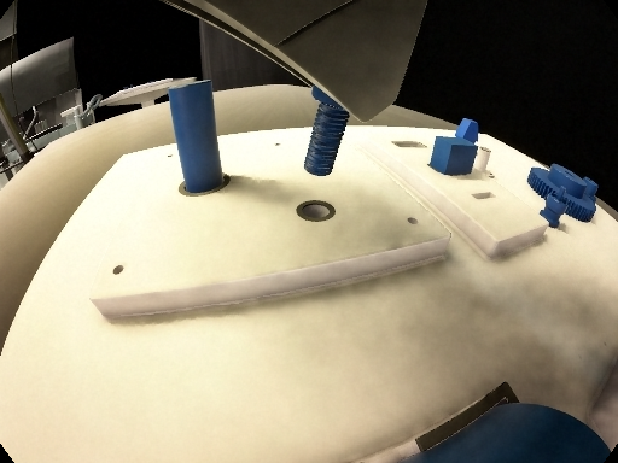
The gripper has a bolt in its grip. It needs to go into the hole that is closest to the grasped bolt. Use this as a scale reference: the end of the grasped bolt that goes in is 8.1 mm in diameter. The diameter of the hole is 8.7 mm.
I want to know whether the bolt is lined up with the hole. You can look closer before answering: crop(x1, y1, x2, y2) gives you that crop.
crop(220, 90, 420, 290)
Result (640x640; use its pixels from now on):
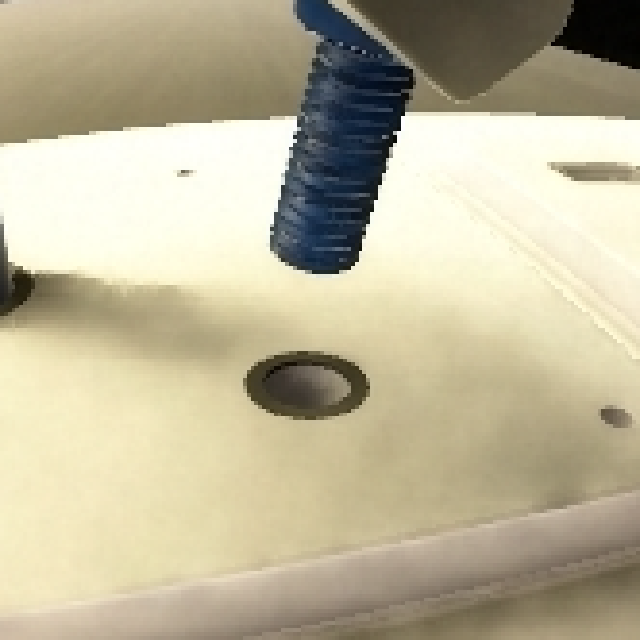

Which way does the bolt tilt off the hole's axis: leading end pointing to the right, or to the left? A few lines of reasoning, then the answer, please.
Leading end at (312, 249)
10 mm back along its center line: (341, 148)
If it were straight, that would be at (316, 139)
The difference has a component of 24.6 px to the right
At about 12.29 px/mm, that's 24.6 / 12.29 = 2.0 mm
Its top leans asin(2.0 / 10) = 12° that way, so its leading end points to the left
Final answer: left

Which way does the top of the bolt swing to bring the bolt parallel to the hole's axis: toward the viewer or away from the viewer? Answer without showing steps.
away

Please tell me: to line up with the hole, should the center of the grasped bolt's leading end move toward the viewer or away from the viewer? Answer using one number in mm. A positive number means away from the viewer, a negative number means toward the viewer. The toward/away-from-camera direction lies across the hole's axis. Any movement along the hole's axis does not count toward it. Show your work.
Leading end at (312, 249), hole at (307, 383)
Gap along the axis ≈ 15.8 mm
Pushed straight in, it lands at (307, 398)
Its miss has a component of 15.5 px toward the viewer
Scale that way ≈ 5.55 px/mm
Offset = 15.5 / 5.55 = 2.8 mm
Final answer: +2.8

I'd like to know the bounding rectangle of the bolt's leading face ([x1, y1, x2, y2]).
[267, 224, 357, 276]

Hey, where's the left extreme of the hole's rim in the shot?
(262, 381)

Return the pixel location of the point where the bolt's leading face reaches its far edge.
(315, 225)

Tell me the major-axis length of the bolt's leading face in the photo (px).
93

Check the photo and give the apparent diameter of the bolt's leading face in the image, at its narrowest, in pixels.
47

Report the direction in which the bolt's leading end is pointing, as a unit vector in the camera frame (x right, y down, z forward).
[-0.21, 0.67, 0.71]

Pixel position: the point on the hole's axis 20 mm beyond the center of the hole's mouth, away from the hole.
(314, 193)

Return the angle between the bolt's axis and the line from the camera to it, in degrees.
59

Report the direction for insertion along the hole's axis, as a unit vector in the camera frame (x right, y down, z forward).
[-0.02, 0.79, 0.61]

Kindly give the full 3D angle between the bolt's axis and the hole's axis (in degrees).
14
